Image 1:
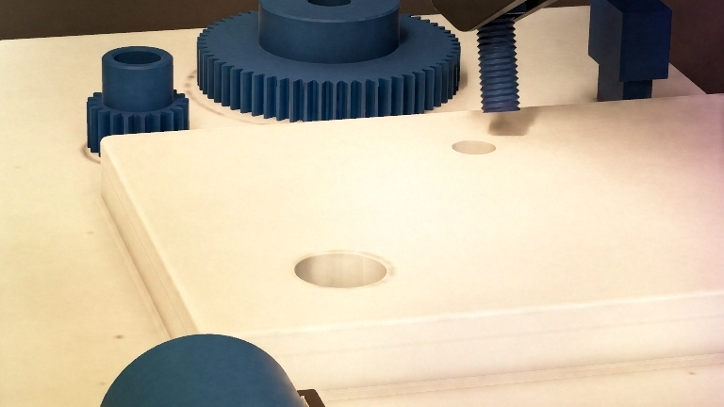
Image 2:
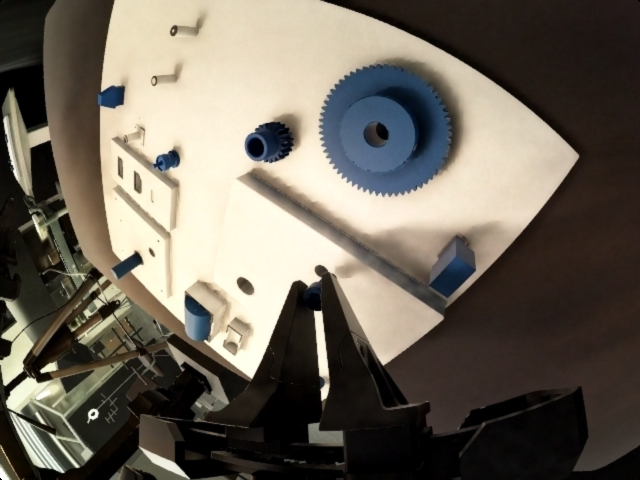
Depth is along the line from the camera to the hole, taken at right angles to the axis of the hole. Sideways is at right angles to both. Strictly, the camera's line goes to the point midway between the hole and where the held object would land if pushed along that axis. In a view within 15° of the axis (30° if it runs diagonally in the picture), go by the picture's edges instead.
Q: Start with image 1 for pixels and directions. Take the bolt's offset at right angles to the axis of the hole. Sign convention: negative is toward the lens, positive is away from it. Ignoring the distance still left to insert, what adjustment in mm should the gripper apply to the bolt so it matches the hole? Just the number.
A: -6.3
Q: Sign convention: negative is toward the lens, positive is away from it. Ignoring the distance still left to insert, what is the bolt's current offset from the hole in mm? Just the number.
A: 6.3
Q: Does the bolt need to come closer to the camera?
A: Yes.
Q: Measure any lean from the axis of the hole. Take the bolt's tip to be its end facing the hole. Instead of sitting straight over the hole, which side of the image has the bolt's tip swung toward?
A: Right
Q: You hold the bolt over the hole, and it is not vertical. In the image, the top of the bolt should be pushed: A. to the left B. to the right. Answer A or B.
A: B
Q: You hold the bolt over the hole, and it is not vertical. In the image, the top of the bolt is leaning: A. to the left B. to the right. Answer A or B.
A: A
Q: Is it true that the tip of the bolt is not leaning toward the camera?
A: No
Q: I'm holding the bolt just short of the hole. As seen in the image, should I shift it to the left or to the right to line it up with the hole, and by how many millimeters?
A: To the left, 5.3 mm
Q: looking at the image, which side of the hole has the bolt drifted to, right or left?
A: right
